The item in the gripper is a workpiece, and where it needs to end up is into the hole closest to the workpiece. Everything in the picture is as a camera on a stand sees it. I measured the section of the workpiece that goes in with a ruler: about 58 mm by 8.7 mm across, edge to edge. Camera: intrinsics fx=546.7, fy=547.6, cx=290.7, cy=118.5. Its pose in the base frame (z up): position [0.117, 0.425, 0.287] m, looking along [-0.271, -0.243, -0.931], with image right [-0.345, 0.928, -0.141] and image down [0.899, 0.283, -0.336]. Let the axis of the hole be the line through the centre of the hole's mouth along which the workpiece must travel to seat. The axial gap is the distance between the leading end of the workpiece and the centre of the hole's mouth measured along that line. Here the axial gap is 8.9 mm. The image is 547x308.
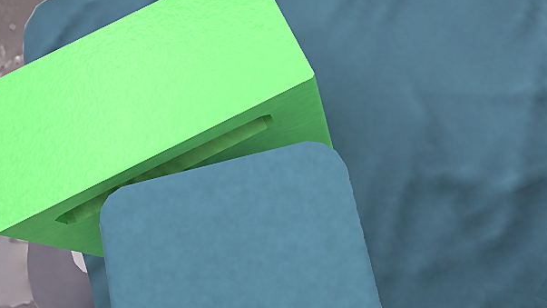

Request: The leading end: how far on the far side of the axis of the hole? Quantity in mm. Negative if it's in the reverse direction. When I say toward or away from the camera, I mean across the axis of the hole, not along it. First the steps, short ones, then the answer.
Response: Leading end at (216, 165), hole at (166, 169)
Gap along the axis ≈ 8.9 mm
Pushed straight in, it lands at (202, 133)
Its miss has a component of 20.3 px closer to the camera
Scale that way ≈ 1.58 px/mm
Offset = 20.3 / 1.58 = 12.8 mm
So: -12.8

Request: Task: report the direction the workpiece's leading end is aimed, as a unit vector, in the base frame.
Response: [-0.84, -0.52, 0.14]

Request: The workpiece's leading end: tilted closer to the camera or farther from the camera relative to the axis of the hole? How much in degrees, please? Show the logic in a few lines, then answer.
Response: If it were straight, the workpiece would be seen about 70° from end-on
It's seen about 80° from end-on
Its rear end leans 80 - 70 = 10° farther from the camera, so its leading end points closer to the camera
So: Closer, 10°

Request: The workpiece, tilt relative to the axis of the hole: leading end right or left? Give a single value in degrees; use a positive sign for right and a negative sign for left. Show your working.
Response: Leading end at (216, 165)
20 mm back along its center line: (233, 253)
If it were straight, that would be at (250, 245)
The difference has a component of 18.6 px left
At about 4.61 px/mm, that's 18.6 / 4.61 = 4.0 mm
Its rear end leans asin(4.0 / 20) = 12° that way, so its leading end points right
So: 12

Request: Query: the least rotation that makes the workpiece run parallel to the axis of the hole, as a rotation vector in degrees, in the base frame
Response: [6, -6, 13]

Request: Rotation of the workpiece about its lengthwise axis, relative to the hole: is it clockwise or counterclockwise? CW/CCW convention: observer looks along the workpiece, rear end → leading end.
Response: Counterclockwise
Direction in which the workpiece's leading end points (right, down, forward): [-0.22, -0.95, 0.23]
